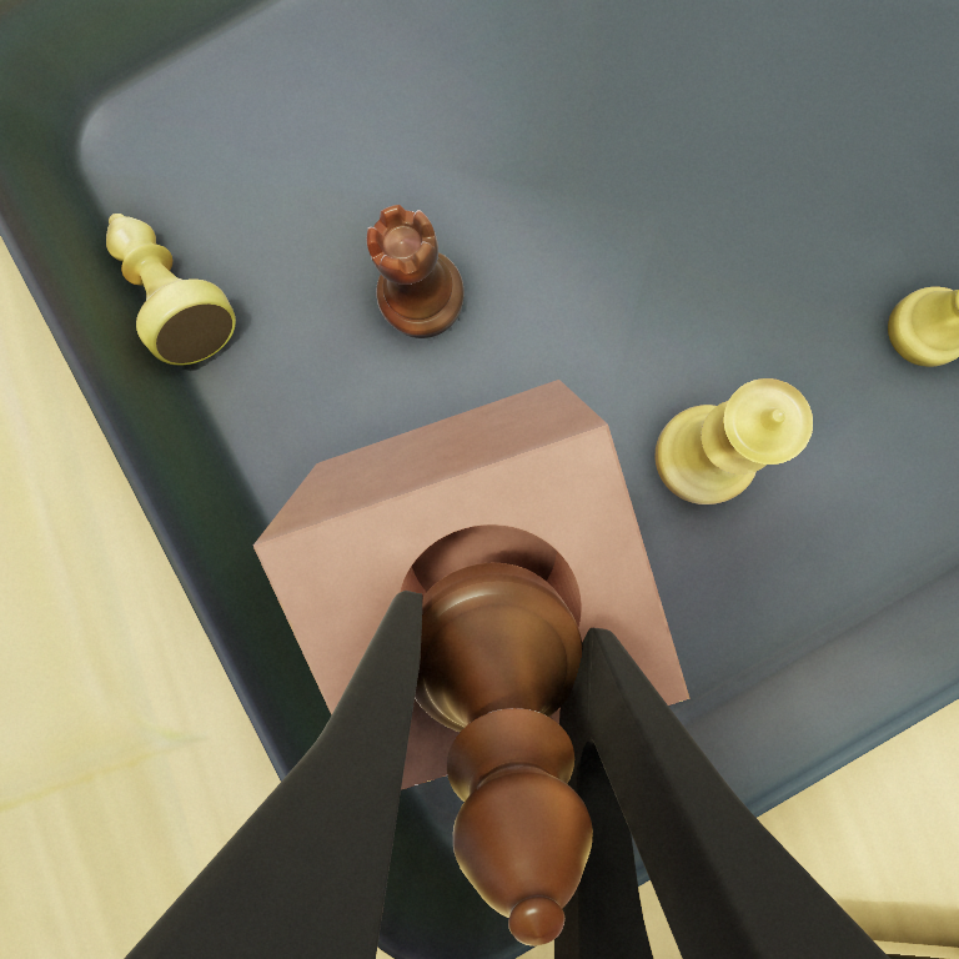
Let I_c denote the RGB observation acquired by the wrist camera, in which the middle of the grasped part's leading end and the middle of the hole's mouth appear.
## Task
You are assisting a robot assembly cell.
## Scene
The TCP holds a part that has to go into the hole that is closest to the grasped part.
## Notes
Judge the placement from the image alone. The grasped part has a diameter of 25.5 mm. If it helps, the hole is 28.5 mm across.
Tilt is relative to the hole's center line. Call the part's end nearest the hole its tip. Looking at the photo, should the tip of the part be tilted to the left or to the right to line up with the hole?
To the right.
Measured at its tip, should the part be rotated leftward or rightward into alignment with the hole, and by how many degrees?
Rightward, 2°
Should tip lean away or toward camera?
away
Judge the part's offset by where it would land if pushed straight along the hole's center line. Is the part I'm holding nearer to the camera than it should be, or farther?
It's farther than it should be.
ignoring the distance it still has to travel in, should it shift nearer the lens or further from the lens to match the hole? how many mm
nearer the lens, 2.0 mm
